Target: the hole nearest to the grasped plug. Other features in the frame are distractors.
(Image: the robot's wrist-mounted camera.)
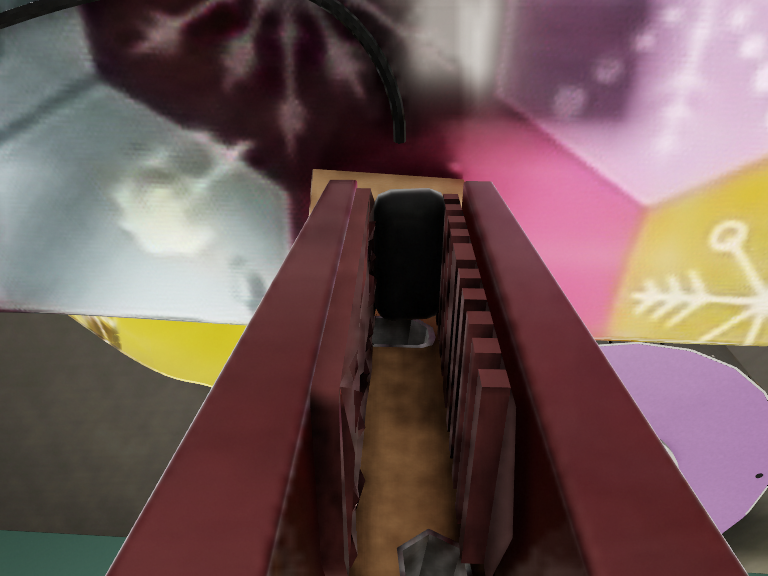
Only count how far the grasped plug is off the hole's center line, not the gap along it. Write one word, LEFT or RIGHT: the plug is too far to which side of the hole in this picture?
RIGHT
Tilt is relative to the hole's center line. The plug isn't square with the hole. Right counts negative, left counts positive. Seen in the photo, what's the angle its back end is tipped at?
6°
